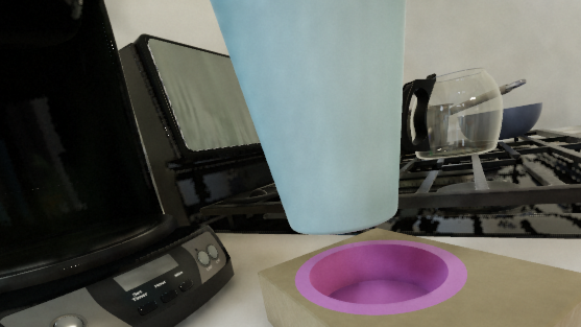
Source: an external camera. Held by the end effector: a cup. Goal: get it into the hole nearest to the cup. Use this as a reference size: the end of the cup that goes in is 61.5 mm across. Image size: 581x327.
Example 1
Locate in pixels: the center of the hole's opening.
(374, 268)
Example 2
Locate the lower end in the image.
(342, 218)
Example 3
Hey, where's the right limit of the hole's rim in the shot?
(444, 262)
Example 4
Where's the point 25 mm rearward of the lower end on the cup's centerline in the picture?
(335, 171)
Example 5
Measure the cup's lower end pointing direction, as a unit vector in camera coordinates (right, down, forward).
[0.19, 0.95, 0.26]
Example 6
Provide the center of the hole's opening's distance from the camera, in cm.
15.2 cm
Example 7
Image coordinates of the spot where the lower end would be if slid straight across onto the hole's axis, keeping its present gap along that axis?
(369, 220)
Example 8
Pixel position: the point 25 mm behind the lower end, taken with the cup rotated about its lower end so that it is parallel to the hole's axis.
(336, 170)
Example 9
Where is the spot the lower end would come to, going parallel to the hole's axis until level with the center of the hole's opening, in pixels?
(348, 262)
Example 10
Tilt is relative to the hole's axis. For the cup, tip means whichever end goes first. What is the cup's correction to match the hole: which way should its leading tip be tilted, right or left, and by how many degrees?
Left, 2 degrees
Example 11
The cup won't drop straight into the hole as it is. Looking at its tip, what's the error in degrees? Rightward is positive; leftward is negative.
+2°
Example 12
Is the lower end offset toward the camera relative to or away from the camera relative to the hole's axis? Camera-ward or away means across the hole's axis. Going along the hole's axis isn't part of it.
away
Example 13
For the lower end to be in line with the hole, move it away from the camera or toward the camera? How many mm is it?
10 mm toward
